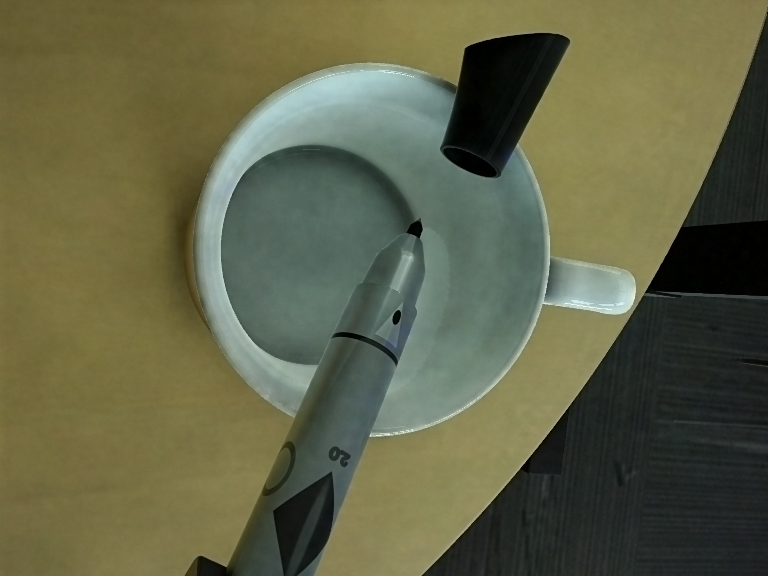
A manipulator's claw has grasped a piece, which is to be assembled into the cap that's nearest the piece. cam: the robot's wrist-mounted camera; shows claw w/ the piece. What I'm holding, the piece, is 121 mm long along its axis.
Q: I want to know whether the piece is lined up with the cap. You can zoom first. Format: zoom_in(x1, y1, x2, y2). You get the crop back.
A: zoom_in(330, 80, 570, 320)
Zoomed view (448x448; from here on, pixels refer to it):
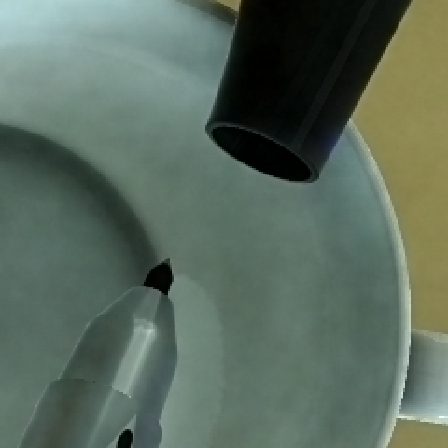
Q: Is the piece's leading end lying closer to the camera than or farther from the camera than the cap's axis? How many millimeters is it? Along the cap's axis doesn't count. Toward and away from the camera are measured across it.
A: closer, 3 mm
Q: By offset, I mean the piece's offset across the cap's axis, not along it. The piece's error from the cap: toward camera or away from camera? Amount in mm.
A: Toward camera, 3 mm.
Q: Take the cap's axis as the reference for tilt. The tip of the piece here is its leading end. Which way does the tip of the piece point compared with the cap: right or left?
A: Left
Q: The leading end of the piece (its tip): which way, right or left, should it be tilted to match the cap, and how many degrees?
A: Right, 3°
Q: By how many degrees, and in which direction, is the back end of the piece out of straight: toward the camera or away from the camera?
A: 22°, toward the camera
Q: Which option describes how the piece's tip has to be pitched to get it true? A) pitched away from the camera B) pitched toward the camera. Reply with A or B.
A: B
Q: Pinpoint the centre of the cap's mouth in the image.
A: (261, 153)
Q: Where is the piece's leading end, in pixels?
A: (169, 257)
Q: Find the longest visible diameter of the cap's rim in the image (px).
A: 108 px
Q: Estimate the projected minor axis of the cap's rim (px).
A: 33 px
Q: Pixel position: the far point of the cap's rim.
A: (253, 167)
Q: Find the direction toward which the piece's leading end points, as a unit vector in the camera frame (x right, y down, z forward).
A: [0.35, -0.82, 0.46]
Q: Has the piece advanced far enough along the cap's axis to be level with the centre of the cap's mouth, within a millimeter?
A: no
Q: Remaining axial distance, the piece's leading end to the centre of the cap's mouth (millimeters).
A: 18 mm
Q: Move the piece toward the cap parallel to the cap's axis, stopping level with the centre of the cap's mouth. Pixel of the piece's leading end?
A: (232, 130)
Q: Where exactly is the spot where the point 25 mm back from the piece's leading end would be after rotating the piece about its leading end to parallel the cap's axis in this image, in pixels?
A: (80, 435)
